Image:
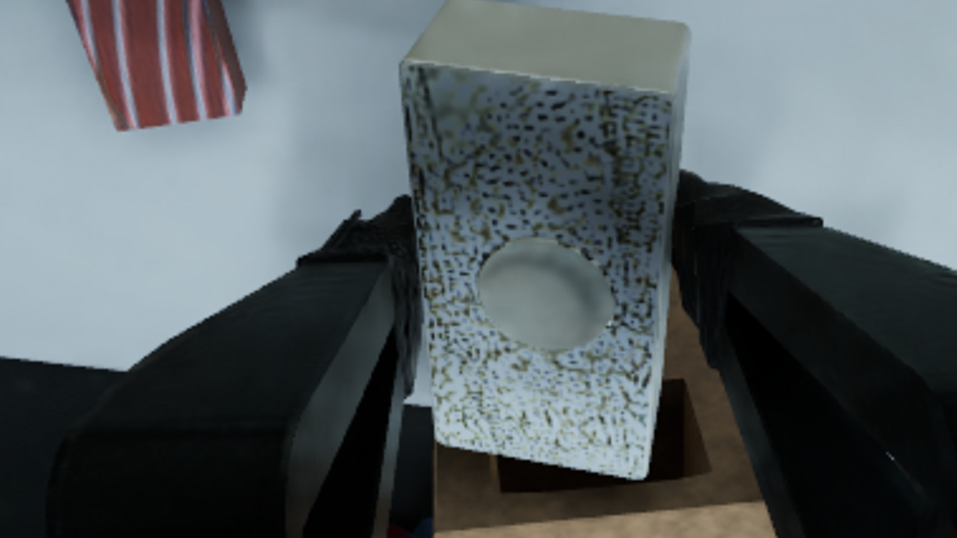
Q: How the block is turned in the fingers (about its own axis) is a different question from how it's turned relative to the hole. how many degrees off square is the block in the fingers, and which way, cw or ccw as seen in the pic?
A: 17° cw
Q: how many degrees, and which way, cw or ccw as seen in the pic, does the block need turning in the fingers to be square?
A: 17° ccw
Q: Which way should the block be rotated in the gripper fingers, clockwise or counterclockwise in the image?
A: Counterclockwise
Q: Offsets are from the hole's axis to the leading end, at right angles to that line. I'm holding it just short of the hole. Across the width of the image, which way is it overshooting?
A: To the left.
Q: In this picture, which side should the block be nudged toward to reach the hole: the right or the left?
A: It should be nudged toward the right.
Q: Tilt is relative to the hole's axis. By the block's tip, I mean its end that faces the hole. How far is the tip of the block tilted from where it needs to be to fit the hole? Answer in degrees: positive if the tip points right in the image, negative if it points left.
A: -4°
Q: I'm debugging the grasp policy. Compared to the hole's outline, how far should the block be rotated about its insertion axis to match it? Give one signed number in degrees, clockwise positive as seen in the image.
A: -17°
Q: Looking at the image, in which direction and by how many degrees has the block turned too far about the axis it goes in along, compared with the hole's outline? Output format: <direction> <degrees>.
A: clockwise 17
